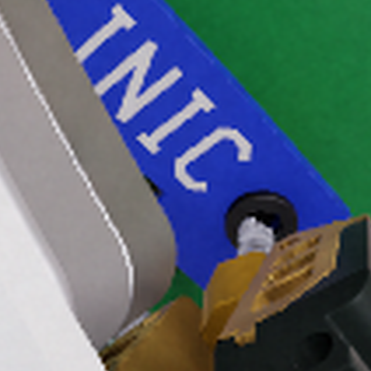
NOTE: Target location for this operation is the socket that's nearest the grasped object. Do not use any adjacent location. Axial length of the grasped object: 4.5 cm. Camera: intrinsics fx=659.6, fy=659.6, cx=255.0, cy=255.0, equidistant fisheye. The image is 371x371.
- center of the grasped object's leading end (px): (255, 230)
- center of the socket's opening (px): (261, 227)
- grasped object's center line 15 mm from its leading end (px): (255, 261)
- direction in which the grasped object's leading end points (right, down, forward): [-0.01, -0.57, 0.82]
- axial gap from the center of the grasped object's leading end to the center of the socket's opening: 0.0212 m
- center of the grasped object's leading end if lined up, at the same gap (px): (263, 269)
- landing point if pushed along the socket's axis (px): (254, 191)
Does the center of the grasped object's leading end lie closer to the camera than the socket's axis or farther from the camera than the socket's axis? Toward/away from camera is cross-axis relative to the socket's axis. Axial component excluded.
closer
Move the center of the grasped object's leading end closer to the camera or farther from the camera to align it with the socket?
farther
